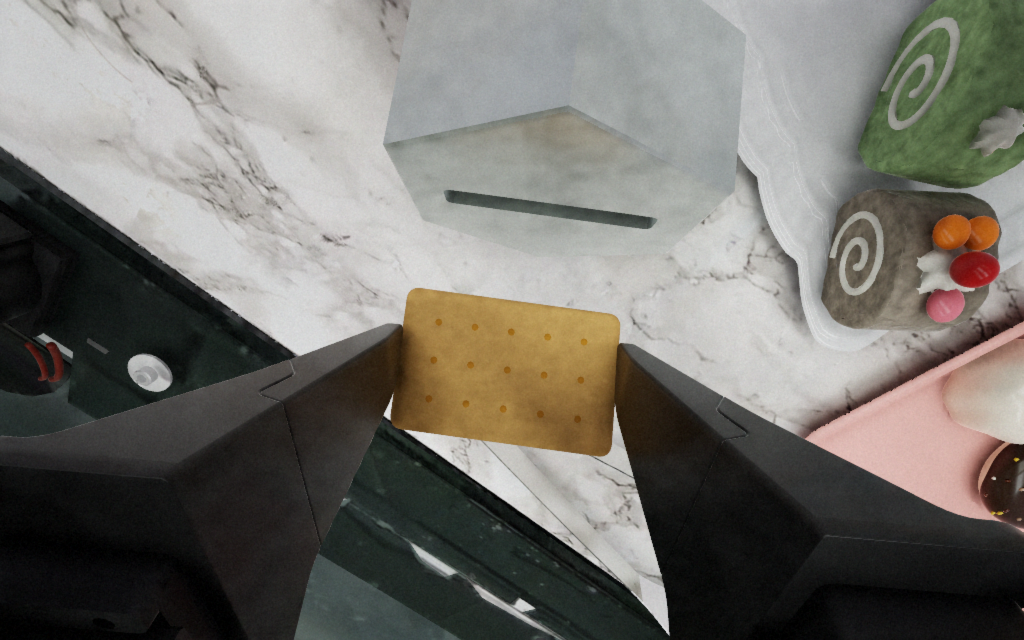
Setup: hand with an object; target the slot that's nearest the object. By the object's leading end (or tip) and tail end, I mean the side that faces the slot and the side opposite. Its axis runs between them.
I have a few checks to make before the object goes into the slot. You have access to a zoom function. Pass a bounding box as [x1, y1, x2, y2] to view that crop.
[290, 120, 780, 610]
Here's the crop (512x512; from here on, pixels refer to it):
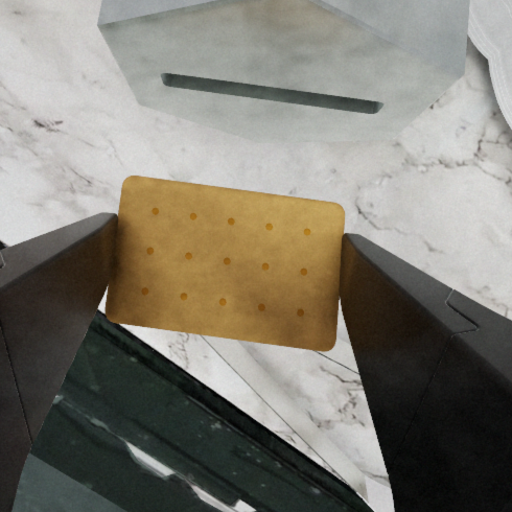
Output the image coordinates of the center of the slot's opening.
(270, 93)
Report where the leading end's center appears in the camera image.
(234, 190)
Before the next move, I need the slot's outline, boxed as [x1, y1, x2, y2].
[158, 71, 386, 114]
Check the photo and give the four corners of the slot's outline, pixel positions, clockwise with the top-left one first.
(158, 71), (386, 102), (375, 114), (163, 85)
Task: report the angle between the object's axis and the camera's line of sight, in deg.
80°
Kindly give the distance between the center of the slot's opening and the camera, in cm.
13.5 cm
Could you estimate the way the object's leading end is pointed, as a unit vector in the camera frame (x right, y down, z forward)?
[0.13, -0.98, 0.13]
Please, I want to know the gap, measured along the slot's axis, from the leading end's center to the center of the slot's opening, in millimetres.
27 mm
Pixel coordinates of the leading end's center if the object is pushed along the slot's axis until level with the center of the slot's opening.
(249, 91)
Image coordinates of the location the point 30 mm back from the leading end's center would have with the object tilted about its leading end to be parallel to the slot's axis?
(217, 306)
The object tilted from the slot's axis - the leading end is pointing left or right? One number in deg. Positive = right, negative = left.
-1
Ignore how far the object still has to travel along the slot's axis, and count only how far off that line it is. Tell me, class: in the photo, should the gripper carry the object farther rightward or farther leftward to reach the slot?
It should carry it farther rightward.
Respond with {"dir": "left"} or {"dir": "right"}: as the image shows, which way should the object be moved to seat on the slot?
{"dir": "right"}
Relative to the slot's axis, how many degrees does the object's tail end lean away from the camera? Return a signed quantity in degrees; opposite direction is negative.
1
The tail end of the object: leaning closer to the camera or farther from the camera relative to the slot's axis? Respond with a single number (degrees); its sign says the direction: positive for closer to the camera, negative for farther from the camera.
-1
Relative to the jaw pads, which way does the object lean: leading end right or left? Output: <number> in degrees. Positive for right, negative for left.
3
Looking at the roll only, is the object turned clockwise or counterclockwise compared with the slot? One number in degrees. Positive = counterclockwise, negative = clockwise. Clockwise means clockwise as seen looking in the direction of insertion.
-1
